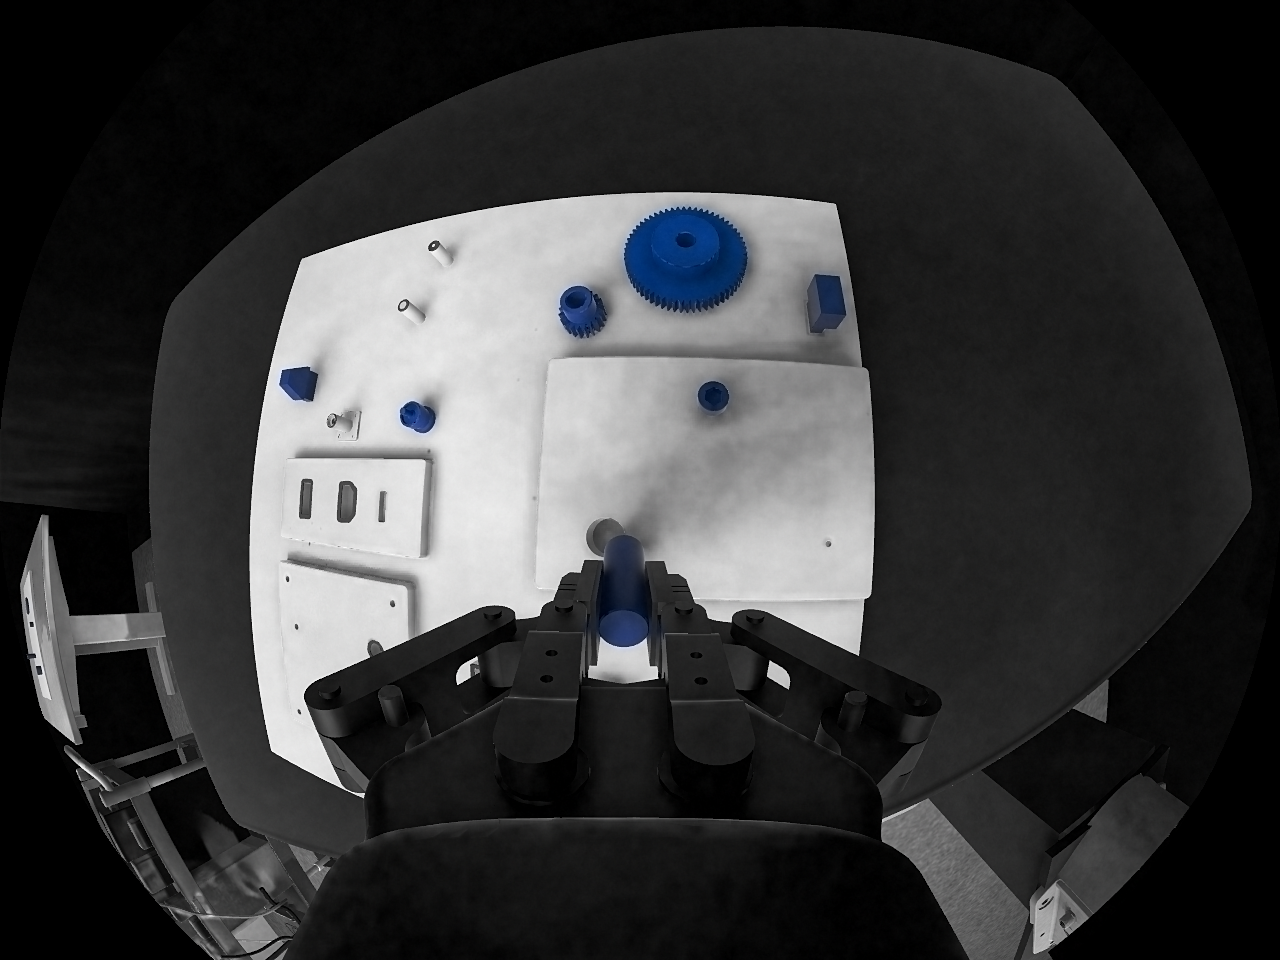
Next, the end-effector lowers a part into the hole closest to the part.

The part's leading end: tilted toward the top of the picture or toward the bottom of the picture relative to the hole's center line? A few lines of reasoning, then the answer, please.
Leading end at x=624, y=552
30 mm back along its center line: x=623, y=594
If it were straight, that would be at x=612, y=557
The difference has a component of 38.3 px toward the bottom of the picture
At about 2.88 px/mm, that's 38.3 / 2.88 = 13.3 mm
Its tail end leans asin(13.3 / 30) = 26° that way, so its leading end points toward the top of the picture
Final answer: Up

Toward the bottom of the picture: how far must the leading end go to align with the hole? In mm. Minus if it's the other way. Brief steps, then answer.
Leading end at x=624, y=552, hole at x=605, y=537
Gap along the axis ≈ 7.6 mm
Pushed straight in, it lands at x=626, y=551
Its miss has a component of 13.5 px toward the bottom of the picture
Scale that way ≈ 2.35 px/mm
Offset = 13.5 / 2.35 = 5.7 mm
Final answer: -5.7

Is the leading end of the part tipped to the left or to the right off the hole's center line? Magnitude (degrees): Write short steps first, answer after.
Leading end at x=624, y=552
30 mm back along its center line: x=623, y=594
If it were straight, that would be at x=612, y=557
The difference has a component of 10.0 px to the right
At about 2.89 px/mm, that's 10.0 / 2.89 = 3.5 mm
Its tail end leans asin(3.5 / 30) = 7° that way, so its leading end points to the left
Final answer: 7° left

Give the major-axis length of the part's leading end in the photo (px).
40

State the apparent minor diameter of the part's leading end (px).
34

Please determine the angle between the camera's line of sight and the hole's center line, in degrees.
10

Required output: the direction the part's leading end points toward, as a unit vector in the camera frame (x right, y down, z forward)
[-0.03, -0.35, 0.94]
